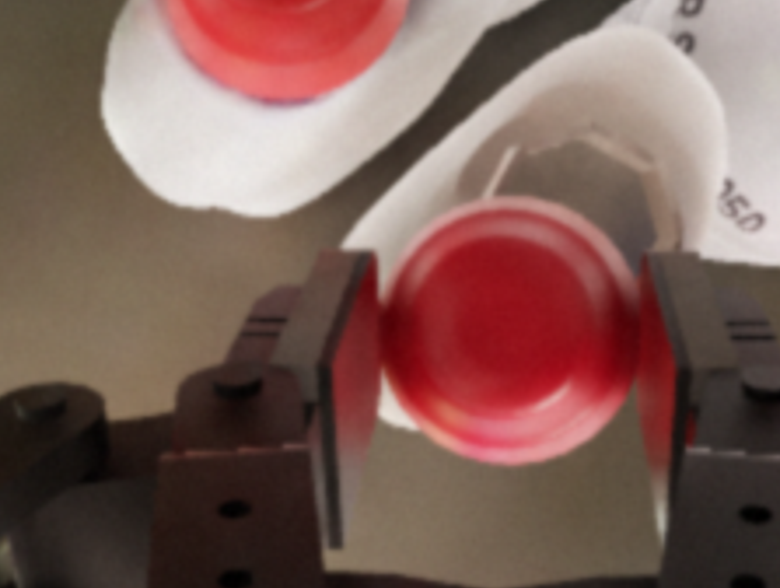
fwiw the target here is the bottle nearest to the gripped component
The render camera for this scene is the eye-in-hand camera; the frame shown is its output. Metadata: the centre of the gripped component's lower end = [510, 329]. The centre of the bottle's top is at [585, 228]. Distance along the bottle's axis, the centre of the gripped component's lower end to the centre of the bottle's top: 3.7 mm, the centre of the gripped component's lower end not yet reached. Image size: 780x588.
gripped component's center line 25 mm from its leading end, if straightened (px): [538, 348]
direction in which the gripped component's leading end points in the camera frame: [0.05, 0.09, 1.00]
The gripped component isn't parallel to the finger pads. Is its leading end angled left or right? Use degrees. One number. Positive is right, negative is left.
1.3
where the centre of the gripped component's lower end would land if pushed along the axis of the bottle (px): [506, 327]
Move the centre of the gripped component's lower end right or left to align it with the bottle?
right
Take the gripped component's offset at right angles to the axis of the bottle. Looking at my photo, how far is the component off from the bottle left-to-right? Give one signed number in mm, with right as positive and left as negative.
-11 mm
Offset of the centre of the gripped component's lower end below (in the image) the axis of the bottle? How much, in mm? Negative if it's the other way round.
13
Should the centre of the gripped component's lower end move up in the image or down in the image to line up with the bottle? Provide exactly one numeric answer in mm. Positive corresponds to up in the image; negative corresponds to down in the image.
13
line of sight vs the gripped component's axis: 2.0°
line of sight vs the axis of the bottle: 10.7°
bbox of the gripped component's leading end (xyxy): [377, 197, 643, 462]
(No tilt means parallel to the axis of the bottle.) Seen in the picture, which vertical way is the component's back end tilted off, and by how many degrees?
Up, 5.3°
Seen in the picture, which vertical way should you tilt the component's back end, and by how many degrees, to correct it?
Down, 5.3°
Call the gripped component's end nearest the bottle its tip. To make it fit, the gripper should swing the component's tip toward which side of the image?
Left
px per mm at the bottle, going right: 7.3
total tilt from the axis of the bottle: 10.7°
